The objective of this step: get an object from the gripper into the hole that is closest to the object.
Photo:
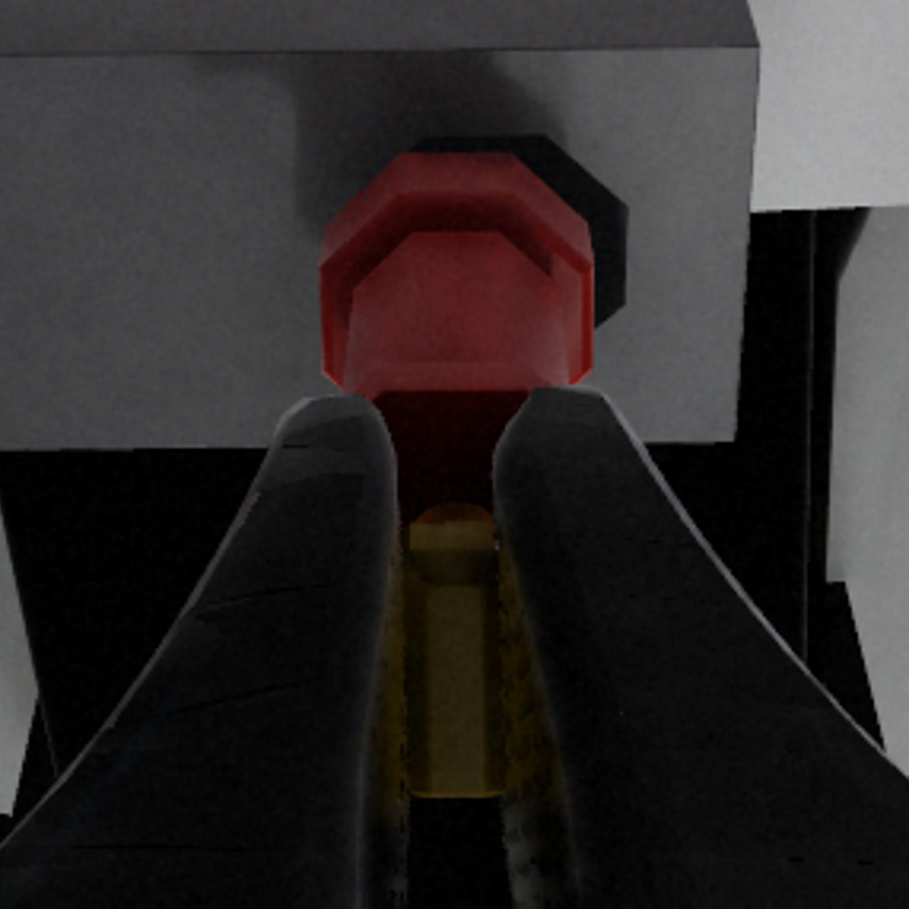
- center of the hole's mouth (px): (485, 258)
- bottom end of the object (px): (457, 270)
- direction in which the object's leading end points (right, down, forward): [0.01, -0.33, 0.94]
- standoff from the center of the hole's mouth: 6.0 mm
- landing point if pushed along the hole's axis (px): (456, 226)
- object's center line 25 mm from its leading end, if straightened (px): (460, 485)
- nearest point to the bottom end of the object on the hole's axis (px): (487, 301)
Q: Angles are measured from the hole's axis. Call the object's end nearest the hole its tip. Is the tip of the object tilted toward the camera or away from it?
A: away
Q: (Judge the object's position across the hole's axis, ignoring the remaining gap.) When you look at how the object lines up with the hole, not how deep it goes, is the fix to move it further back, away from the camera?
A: Yes
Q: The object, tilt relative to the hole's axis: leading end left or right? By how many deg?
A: 0.3 degrees right
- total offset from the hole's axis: 3.6 mm
